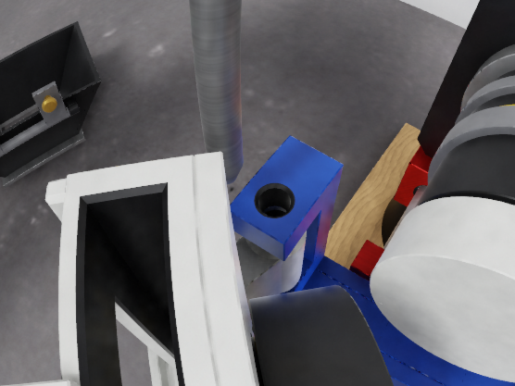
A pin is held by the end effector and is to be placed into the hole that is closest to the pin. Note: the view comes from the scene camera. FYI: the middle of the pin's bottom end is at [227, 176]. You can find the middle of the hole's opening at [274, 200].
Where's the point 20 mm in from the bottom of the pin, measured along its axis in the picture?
[220, 109]
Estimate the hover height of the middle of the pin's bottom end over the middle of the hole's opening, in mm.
11.6
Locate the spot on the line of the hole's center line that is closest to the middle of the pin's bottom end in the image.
[274, 170]
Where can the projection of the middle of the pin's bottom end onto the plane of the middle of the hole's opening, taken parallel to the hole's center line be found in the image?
[231, 206]
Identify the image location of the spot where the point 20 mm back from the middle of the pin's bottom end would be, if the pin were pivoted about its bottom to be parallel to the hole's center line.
[219, 107]
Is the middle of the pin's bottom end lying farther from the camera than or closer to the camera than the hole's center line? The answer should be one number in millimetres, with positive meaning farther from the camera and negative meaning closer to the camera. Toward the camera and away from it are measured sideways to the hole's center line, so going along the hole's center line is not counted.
-0.6
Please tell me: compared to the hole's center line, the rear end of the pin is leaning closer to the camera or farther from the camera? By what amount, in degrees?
1 deg closer
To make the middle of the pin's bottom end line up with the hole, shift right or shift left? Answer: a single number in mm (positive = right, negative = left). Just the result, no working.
9.9
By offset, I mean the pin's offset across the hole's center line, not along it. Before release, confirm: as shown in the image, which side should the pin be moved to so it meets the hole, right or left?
Right
